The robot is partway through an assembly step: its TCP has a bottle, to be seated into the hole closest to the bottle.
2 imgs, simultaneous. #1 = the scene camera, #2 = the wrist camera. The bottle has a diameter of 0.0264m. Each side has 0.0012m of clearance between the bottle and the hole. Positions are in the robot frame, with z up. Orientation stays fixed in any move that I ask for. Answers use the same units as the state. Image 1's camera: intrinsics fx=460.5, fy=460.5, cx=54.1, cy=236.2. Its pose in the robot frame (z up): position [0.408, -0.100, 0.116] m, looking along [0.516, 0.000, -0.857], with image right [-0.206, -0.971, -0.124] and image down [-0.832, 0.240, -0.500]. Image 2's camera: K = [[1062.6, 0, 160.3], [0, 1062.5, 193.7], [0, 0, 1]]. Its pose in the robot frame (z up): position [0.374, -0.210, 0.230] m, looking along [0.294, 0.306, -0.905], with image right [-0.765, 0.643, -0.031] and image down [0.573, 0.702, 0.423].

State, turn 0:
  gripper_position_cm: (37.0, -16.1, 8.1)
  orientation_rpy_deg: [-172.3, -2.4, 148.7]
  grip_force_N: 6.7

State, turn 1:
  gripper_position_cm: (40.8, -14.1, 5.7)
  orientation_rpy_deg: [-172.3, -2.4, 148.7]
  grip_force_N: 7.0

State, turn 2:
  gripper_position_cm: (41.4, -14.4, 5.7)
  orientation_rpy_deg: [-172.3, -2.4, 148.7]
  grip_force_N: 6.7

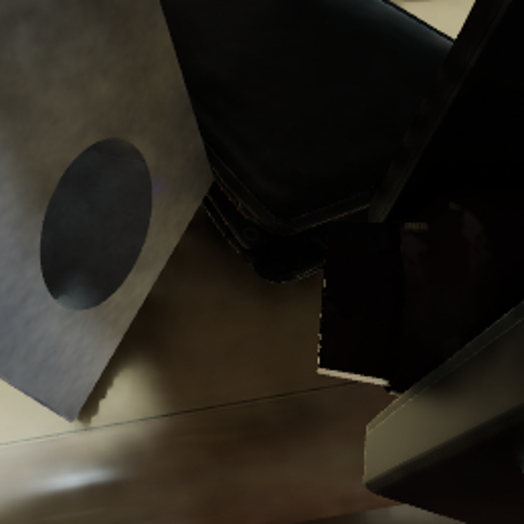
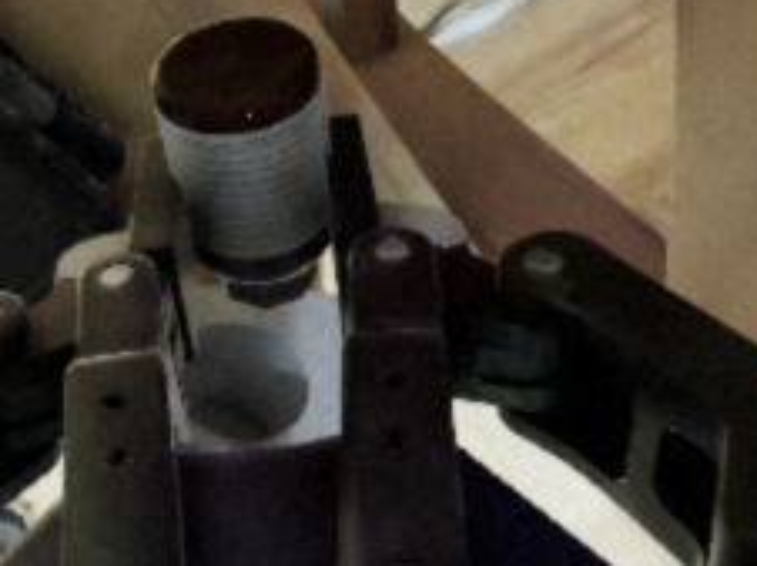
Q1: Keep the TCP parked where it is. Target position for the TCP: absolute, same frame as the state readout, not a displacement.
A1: (41.4, -14.4, 5.7)
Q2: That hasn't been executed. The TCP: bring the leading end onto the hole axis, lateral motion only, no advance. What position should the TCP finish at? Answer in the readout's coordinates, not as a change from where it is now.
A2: (41.4, -14.4, 5.7)
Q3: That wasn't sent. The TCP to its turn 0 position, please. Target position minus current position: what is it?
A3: (-4.4, -1.7, 2.4)
